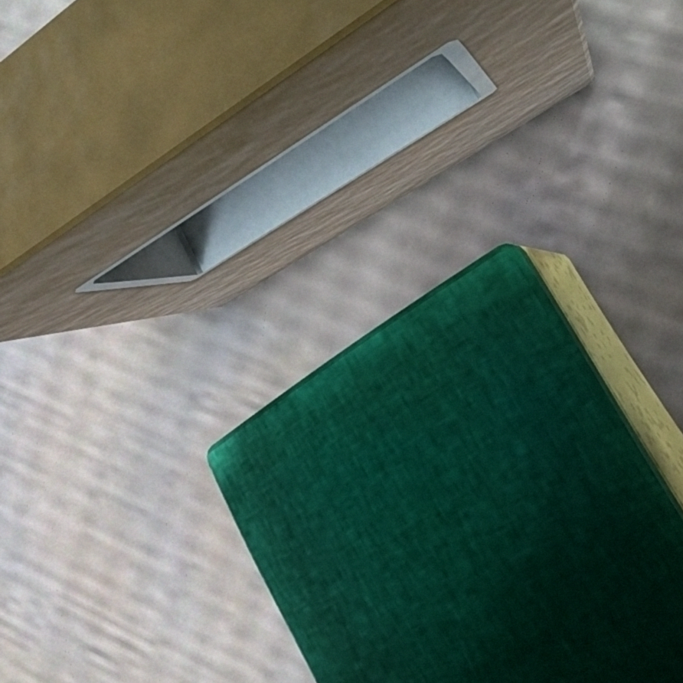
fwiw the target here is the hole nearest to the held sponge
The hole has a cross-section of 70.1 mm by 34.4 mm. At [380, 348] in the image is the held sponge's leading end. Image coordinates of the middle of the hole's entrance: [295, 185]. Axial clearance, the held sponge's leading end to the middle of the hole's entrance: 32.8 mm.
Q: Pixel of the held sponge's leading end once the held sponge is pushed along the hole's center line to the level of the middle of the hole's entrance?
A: [294, 183]
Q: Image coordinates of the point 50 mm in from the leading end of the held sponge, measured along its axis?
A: [532, 625]
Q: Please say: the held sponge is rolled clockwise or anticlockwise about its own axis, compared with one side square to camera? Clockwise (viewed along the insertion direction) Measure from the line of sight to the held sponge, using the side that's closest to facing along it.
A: anticlockwise
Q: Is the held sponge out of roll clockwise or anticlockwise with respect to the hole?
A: anticlockwise
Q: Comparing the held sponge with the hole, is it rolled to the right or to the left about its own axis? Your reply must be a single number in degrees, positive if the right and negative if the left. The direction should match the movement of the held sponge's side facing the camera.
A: -7
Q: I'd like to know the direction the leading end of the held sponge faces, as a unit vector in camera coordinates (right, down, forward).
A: [-0.47, -0.84, 0.26]
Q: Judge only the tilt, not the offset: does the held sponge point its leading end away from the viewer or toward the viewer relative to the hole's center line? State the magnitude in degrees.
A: away, 11 degrees
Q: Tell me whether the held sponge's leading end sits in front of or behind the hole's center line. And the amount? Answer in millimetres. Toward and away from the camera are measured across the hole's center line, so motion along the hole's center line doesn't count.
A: in front, 1.6 mm
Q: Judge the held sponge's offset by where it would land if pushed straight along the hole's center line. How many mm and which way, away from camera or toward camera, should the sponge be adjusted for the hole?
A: 1.6 mm away from the camera.
